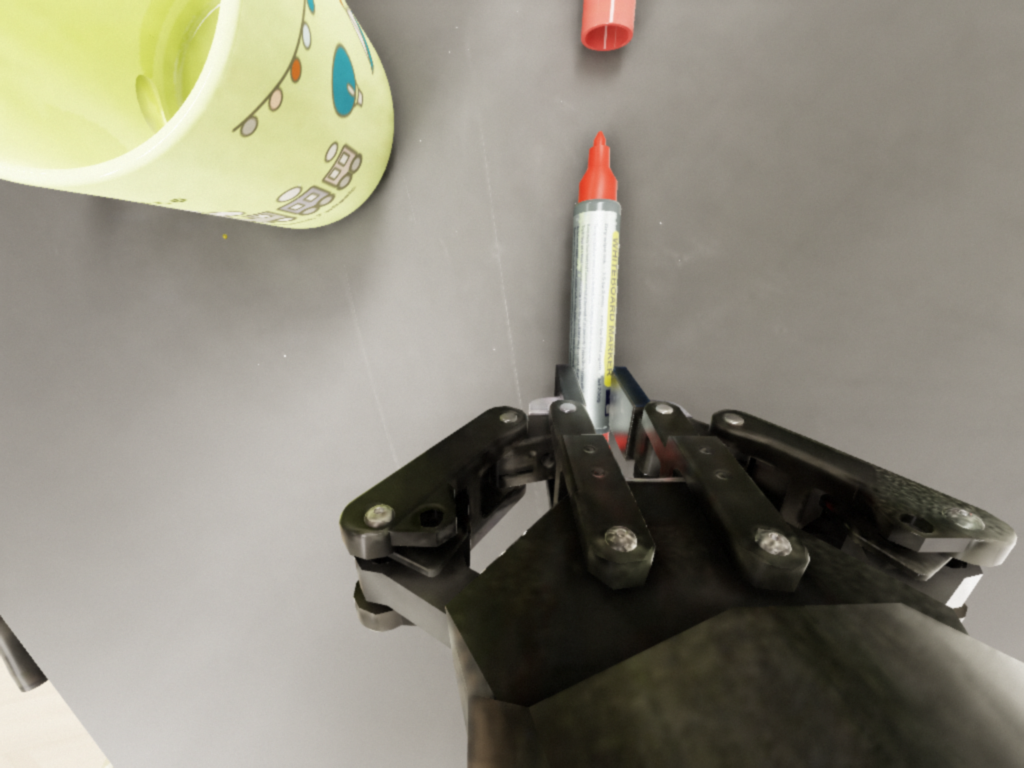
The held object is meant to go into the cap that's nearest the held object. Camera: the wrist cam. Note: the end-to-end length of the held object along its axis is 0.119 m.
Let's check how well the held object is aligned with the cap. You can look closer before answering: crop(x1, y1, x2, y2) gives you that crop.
crop(450, 0, 770, 320)
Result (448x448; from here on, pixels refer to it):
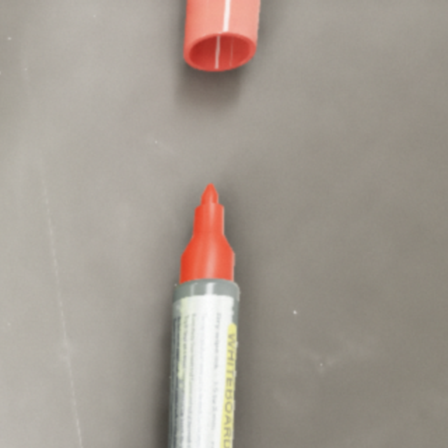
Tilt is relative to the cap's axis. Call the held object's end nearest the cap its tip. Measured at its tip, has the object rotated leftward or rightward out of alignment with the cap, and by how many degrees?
Leftward, 2°
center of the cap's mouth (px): (219, 53)
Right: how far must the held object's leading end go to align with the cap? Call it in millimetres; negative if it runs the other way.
-0.3
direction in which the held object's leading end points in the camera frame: [0.01, -0.99, -0.14]
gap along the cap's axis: 29.4 mm
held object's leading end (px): (210, 184)
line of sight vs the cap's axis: 65°
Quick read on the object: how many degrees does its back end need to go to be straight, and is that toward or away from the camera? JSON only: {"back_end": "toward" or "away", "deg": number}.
{"back_end": "away", "deg": 8}
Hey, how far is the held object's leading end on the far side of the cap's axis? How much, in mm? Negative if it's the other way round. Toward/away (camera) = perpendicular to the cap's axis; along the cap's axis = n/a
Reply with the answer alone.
-0.5
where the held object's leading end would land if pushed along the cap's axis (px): (220, 52)
